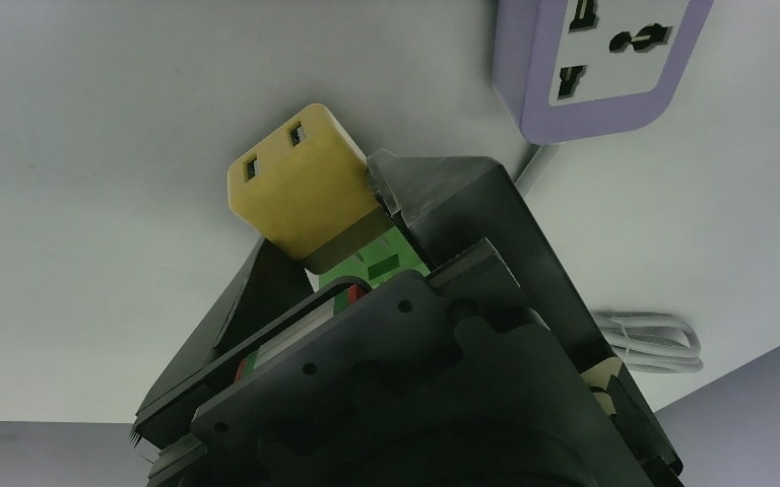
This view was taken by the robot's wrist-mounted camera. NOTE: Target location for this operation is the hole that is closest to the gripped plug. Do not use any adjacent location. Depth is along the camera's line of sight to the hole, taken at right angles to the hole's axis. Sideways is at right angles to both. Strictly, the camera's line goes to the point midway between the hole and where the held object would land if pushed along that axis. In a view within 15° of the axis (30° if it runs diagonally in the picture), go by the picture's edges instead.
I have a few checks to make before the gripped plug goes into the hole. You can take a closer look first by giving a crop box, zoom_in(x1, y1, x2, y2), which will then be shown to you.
zoom_in(280, 170, 430, 320)
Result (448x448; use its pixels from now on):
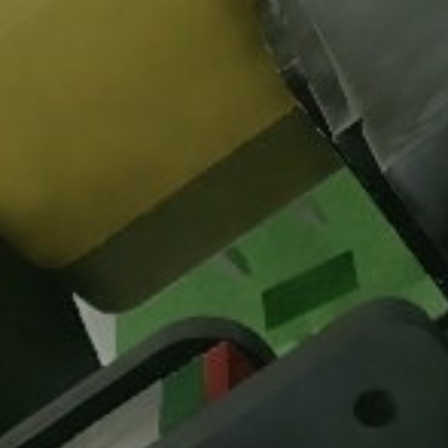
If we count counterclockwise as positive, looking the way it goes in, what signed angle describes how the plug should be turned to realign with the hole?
-11°
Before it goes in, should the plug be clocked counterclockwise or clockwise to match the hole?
clockwise
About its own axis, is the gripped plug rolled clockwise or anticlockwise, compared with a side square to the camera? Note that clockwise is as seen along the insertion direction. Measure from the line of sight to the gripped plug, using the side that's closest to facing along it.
clockwise
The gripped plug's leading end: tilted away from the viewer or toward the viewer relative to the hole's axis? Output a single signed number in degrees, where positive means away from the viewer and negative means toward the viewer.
1
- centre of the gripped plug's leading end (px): [283, 246]
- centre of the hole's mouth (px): [309, 290]
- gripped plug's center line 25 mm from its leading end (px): [179, 141]
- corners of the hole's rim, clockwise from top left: [261, 292], [351, 248], [359, 287], [266, 332]
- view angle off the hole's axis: 46 deg
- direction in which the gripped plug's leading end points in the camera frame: [0.49, 0.53, 0.69]
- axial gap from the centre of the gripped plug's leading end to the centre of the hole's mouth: 8.8 mm
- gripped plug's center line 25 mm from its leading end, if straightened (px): [177, 140]
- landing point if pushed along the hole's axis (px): [316, 278]
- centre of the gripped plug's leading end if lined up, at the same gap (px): [276, 257]
